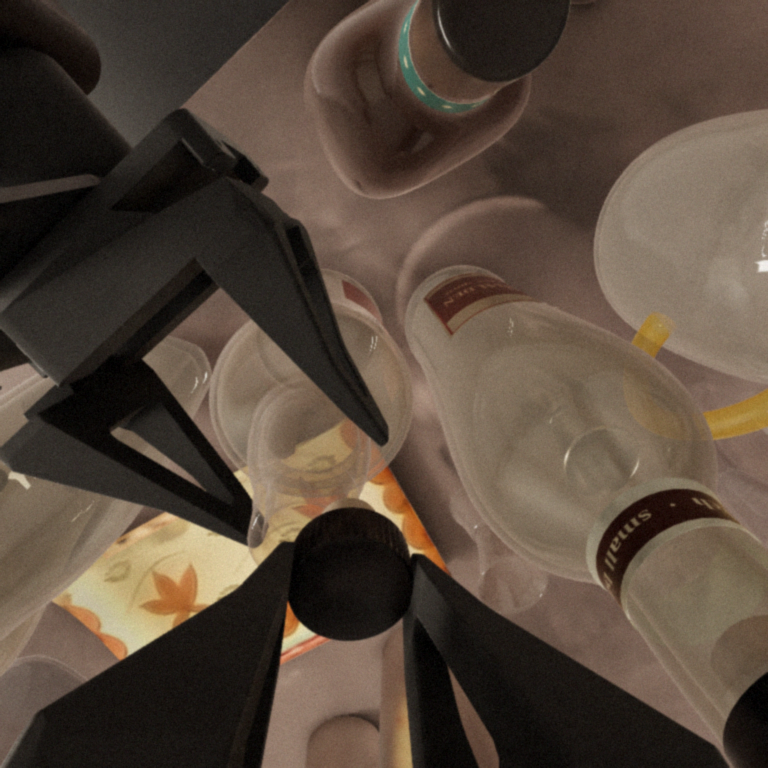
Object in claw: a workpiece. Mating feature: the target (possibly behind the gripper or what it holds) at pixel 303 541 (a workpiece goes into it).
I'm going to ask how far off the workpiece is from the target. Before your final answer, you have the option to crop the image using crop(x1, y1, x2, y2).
crop(150, 390, 450, 690)
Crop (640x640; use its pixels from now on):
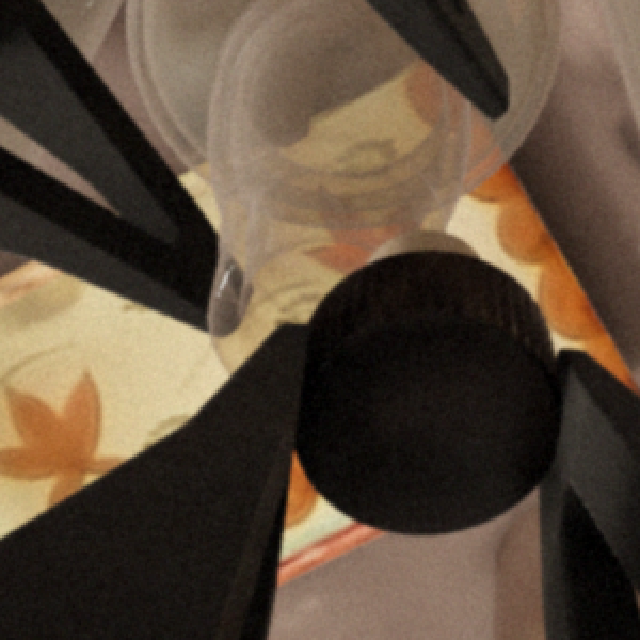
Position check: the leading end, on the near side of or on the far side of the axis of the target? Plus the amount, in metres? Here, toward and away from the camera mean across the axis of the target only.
Near side, 0.0084 m
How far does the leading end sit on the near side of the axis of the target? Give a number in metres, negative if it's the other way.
0.0084
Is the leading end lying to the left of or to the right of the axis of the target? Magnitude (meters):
Right, 0.0120 m
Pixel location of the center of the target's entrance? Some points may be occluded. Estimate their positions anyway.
[327, 323]
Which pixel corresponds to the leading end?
[424, 280]
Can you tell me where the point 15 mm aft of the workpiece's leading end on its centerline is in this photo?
[426, 356]
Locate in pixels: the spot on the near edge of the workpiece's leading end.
[426, 225]
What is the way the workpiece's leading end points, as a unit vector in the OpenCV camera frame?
[-0.08, -0.34, 0.94]
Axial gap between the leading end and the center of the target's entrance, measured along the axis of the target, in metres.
0.0032 m
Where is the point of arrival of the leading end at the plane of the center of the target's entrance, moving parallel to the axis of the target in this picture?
[423, 265]
